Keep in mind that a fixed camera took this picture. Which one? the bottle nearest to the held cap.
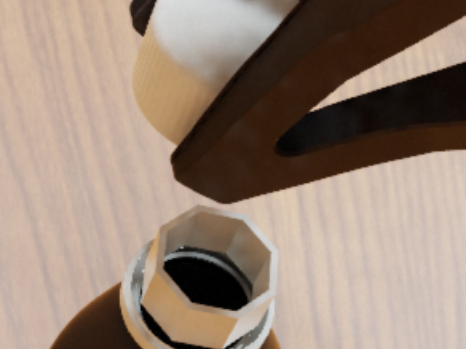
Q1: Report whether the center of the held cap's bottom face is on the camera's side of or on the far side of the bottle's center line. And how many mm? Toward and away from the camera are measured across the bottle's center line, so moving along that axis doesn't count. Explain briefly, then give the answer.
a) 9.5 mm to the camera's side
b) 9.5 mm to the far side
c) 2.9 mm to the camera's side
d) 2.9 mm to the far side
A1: Bottom at (217, 92), bottle at (218, 260)
Gap along the axis ≈ 31.8 mm
Pushed straight on, it lands at (174, 194)
Its miss has a component of 41.8 px away from the camera
Scale that way ≈ 4.4 px/mm
Offset = 41.8 / 4.4 = 9.5 mm
Answer: b
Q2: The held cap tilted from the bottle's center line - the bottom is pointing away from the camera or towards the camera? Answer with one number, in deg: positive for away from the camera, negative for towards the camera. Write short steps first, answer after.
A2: Bottom at (217, 92)
10 mm back along its center line: (232, 53)
If it were straight, that would be at (233, 56)
The difference has a component of 2.4 px away from the camera
At about 4.55 px/mm, that's 2.4 / 4.55 = 0.5 mm
Its top leans asin(0.5 / 10) = 3° that way, so its bottom points towards the camera
Answer: -3
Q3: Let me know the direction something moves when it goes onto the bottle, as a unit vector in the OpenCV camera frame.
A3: [-0.26, 0.53, 0.81]
